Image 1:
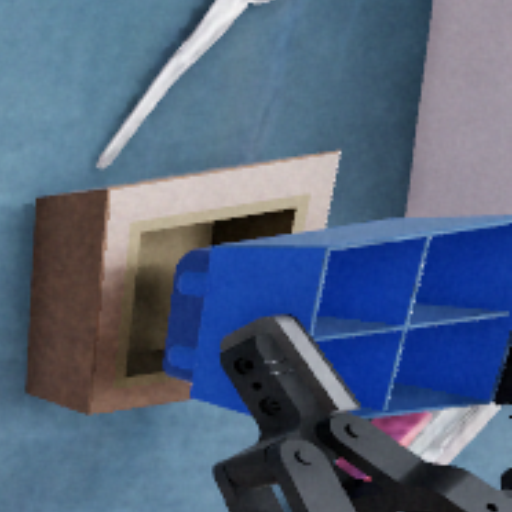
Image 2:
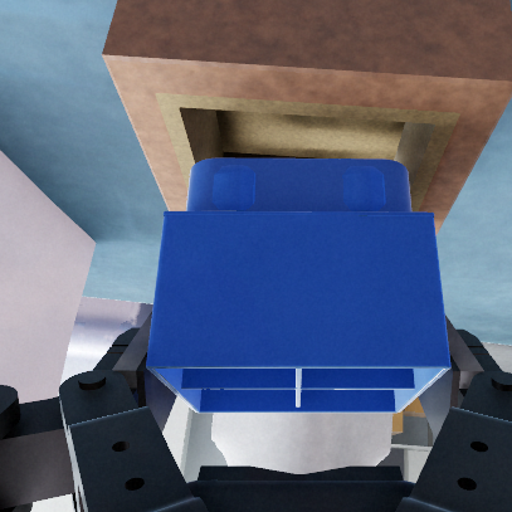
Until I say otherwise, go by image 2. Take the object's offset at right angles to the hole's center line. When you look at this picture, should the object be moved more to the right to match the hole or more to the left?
right
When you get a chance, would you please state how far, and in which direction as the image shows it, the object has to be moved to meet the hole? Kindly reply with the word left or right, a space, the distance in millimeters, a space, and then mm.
right 1 mm
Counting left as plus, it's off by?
1 mm
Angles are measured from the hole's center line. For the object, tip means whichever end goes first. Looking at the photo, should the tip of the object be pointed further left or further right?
It should be pointed further right.
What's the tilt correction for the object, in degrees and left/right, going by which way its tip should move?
4° right
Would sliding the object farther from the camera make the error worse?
No
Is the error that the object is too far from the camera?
No
